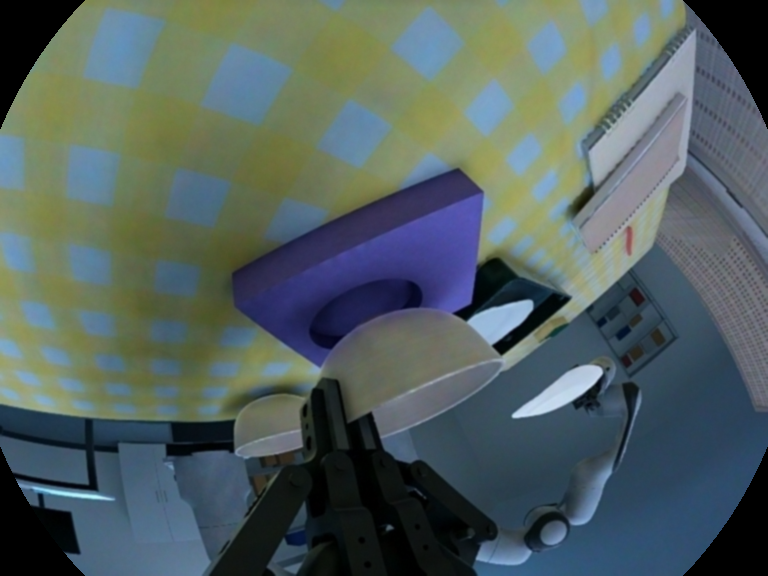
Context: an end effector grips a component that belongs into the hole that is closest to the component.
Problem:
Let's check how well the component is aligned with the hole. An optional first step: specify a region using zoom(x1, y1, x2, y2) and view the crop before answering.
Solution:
zoom(210, 200, 450, 440)
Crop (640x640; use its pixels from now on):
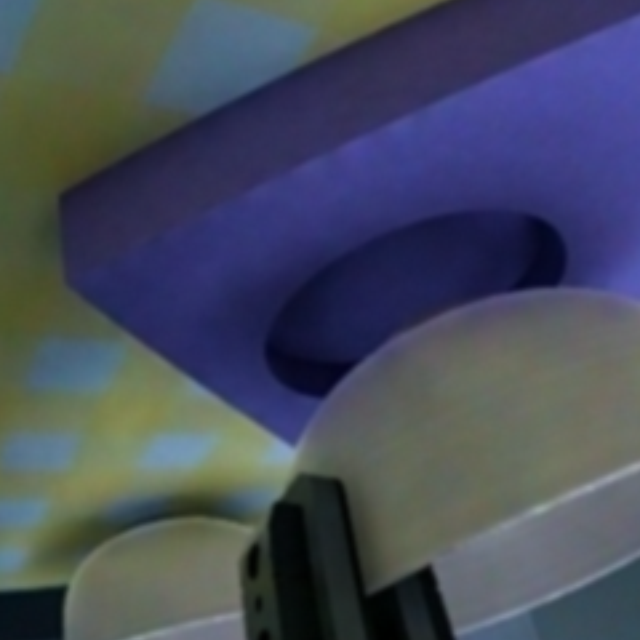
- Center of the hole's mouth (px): [421, 317]
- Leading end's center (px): [454, 351]
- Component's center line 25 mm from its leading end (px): [493, 437]
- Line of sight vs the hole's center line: 62°
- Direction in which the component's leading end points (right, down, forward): [-0.37, -0.74, 0.56]
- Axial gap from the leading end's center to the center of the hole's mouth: 14.8 mm
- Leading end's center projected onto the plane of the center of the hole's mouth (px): [433, 304]

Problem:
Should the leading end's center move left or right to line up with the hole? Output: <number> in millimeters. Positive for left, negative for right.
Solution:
4.3

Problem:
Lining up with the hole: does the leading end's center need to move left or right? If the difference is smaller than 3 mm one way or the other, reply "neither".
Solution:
Left

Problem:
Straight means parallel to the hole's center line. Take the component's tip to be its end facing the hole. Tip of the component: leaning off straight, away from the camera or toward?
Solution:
Away

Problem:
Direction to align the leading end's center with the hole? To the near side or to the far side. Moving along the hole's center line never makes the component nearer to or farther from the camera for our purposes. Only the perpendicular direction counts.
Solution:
Far side

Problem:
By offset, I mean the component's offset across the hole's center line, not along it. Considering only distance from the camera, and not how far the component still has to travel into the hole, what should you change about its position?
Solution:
Move it farther from the camera
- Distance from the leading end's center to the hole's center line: 6.0 mm
